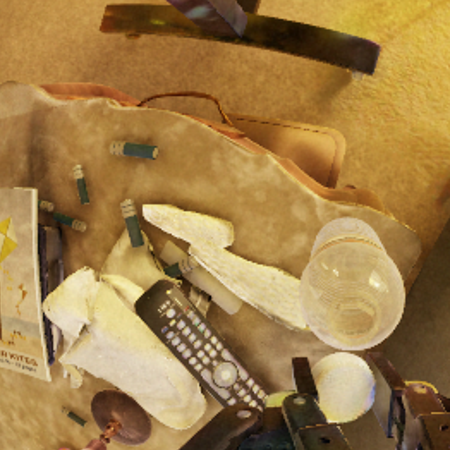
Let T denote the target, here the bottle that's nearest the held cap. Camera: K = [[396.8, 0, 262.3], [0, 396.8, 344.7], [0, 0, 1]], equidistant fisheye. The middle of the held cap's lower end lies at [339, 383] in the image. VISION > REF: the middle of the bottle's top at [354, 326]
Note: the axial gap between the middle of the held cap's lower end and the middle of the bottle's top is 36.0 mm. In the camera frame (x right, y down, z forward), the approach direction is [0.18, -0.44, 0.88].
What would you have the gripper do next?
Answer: Swing the held cap's back end 12° left and 5° to the far side, pivoting on its leading end. Shift the held cap 8 mm right and 11 mm to the near side. Then slide it straight on.

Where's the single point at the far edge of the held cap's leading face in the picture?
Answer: [340, 412]

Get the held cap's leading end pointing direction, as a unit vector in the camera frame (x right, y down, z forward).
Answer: [-0.01, -0.35, 0.94]

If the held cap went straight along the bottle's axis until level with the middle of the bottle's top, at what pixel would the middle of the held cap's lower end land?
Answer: [340, 346]

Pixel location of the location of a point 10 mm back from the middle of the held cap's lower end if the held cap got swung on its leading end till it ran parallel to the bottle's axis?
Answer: [339, 396]

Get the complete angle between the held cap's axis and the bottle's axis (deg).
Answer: 13°

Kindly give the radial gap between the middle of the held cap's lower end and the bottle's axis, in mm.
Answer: 13 mm
